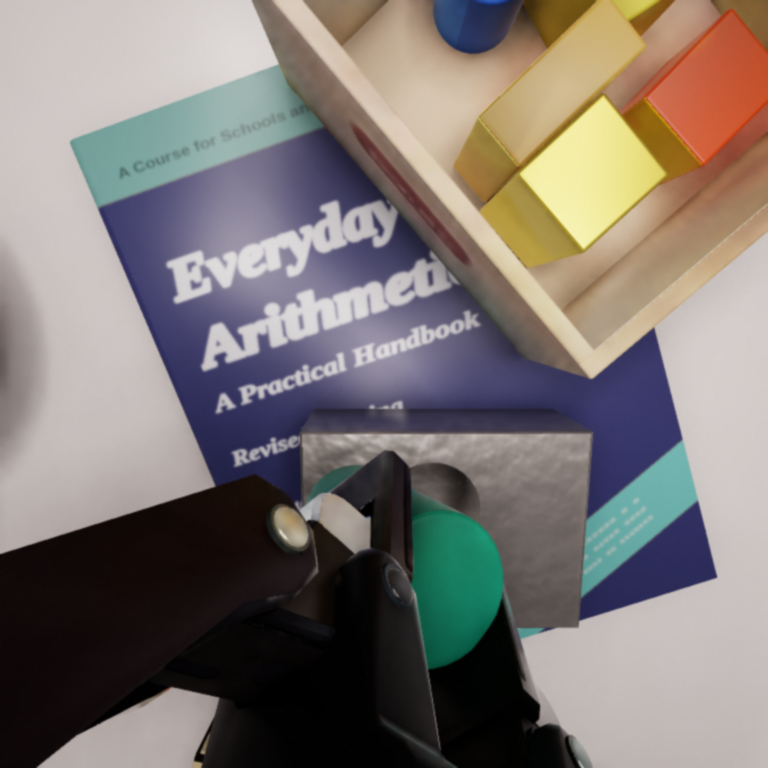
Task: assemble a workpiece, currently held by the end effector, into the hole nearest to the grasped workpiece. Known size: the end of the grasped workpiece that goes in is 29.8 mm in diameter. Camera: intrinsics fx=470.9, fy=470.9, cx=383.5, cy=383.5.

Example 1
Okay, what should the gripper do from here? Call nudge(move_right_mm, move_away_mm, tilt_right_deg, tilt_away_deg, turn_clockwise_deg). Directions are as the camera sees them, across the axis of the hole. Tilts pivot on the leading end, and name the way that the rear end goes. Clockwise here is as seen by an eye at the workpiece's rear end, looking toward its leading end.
nudge(25.4, 4.2, -19, 8, 0)

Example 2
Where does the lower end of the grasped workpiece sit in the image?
(351, 513)

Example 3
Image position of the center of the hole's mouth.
(431, 509)

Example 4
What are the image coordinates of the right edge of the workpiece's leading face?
(396, 505)

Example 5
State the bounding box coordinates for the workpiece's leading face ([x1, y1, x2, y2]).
[303, 465, 395, 561]

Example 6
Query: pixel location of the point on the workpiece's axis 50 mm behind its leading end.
(415, 571)

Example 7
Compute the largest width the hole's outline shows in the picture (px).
99 px

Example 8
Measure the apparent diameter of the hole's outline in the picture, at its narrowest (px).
92 px

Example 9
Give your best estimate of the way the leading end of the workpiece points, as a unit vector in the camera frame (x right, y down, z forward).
[-0.34, 0.01, 0.94]

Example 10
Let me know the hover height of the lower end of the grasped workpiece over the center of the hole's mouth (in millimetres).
7.0 mm

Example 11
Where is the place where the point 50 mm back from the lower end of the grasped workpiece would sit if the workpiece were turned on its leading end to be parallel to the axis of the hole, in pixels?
(338, 618)

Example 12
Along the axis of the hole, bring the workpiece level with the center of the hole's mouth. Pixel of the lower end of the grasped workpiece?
(352, 503)

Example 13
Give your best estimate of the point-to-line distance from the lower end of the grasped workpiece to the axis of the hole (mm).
25.7 mm
